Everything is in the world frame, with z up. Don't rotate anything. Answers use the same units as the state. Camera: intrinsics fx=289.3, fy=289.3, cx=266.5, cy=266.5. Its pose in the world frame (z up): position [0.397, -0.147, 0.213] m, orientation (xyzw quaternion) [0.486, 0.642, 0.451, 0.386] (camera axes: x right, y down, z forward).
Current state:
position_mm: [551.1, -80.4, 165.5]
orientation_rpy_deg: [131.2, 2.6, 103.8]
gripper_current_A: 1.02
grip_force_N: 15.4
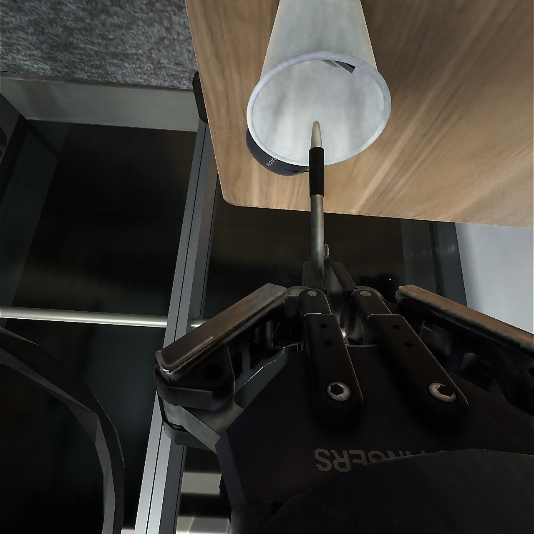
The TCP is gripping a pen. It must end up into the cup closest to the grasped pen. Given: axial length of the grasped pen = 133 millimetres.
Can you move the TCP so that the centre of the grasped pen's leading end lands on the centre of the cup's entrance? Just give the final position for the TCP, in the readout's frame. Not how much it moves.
[552.4, -80.1, 164.4]
